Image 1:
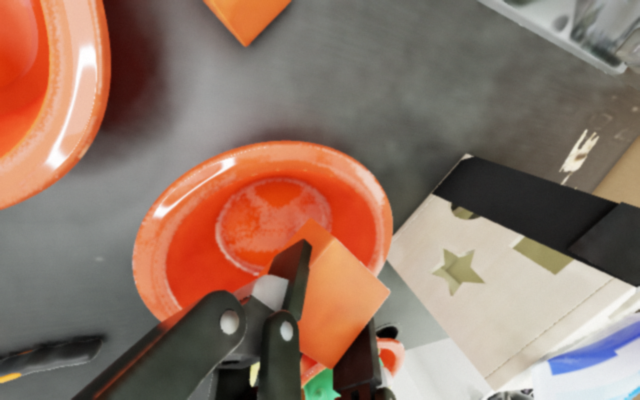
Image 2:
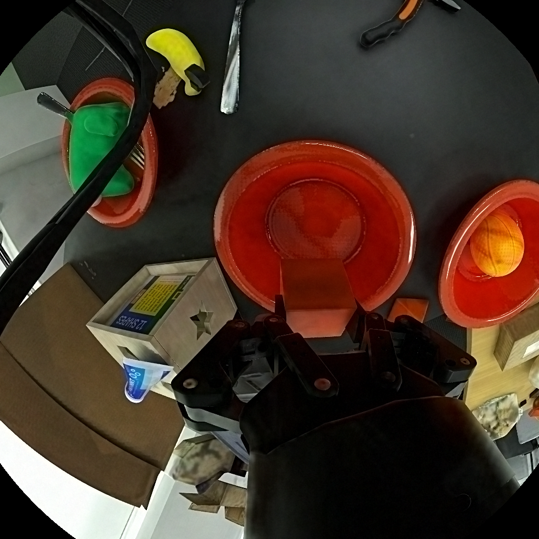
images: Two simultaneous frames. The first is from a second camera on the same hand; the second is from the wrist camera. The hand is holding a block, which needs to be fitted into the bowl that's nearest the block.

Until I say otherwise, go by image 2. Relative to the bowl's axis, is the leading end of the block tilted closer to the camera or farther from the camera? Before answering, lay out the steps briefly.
Leading end at (308, 276)
30 mm back along its center line: (311, 308)
If it were straight, that would be at (303, 301)
The difference has a component of 7.3 px farther from the camera
At about 0.97 px/mm, that's 7.3 / 0.97 = 7.5 mm
Its back end leans asin(7.5 / 30) = 14° that way, so its leading end points closer to the camera
Answer: closer

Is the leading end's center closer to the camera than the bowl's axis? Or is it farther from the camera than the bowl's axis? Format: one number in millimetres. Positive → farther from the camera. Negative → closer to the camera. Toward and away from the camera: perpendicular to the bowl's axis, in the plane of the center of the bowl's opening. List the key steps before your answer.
Image 2: leading end at (308, 276), bowl at (310, 252)
Image 1: leading end at (309, 265), bowl at (289, 267)
Let g be the gap along the axis, d the offset away from image 2's camera, and s the offset to the right in image 2
s ≈ 2.3 mm
In image 2 it looks 19.9 mm out along the axis: 0.52 g + 0.85 d - 0.01 s = 19.9
In image 1 it looks 3.3 mm out along the axis: 0.72 g - 0.32 d - 0.62 s = 3.3
Solving: g = 13.4 mm, d = 15.3 mm
Answer: +15.3

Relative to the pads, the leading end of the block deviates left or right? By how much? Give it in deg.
0 deg

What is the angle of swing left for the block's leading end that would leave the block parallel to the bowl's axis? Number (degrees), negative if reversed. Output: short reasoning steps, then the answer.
Leading end at (308, 276)
30 mm back along its center line: (311, 308)
If it were straight, that would be at (303, 301)
The difference has a component of 9.8 px right
At about 1.36 px/mm, that's 9.8 / 1.36 = 7.2 mm
Its back end leans asin(7.2 / 30) = 14° that way, so its leading end points left
Answer: -14
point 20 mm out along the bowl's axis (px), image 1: (295, 289)
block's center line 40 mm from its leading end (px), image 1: (335, 299)
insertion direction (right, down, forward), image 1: [-0.31, -0.46, 0.83]
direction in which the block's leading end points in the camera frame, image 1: [-0.36, -0.12, 0.93]
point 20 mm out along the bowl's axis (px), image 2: (307, 265)
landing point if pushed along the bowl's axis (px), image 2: (309, 267)
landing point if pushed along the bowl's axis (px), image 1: (304, 252)
